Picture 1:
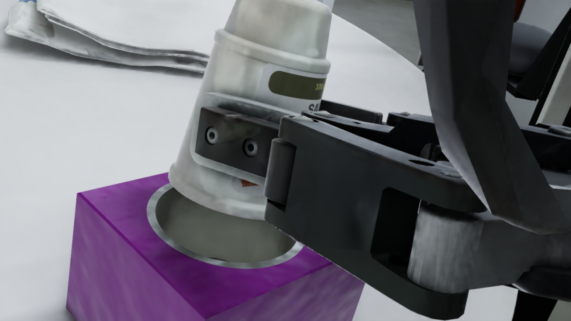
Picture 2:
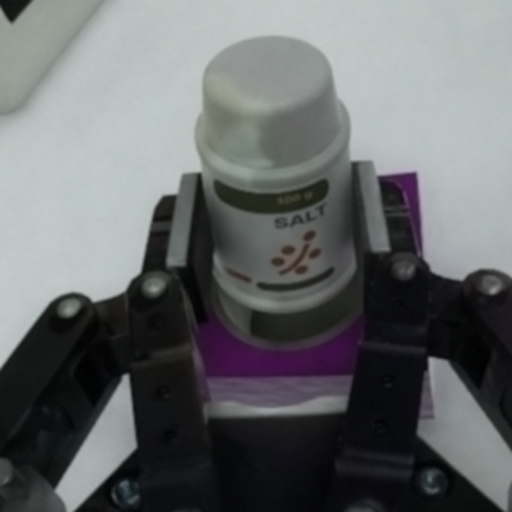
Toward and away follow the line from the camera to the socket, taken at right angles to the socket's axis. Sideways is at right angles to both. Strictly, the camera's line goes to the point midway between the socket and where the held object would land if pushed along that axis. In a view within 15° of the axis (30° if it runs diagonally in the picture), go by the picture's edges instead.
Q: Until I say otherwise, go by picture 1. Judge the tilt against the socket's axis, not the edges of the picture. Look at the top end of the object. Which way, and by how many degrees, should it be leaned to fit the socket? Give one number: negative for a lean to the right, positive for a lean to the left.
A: +2°

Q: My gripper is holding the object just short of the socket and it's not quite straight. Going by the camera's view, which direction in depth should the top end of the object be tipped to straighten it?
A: Toward the camera

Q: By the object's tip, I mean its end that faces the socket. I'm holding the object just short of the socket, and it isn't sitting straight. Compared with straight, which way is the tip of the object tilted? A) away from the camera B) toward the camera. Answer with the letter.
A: B
